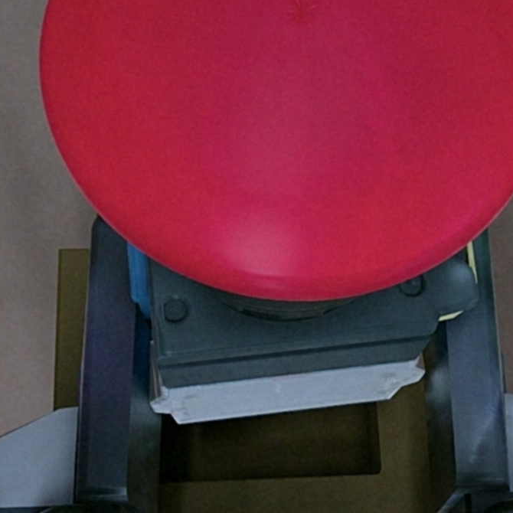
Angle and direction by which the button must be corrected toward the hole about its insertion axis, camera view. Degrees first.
5° clockwise

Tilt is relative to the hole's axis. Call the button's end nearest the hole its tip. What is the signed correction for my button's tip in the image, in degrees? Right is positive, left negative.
-2°

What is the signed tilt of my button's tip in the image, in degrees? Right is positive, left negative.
2°

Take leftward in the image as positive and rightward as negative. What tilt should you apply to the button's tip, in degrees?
2°

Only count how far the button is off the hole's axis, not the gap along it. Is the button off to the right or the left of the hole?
It's off to the right.

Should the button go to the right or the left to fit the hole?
It should go to the left.

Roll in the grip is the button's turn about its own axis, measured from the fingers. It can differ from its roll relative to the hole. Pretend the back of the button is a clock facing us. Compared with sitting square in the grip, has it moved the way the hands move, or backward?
It has moved backward, 7°.

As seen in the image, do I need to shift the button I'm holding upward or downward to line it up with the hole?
downward

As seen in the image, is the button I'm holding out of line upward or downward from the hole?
upward
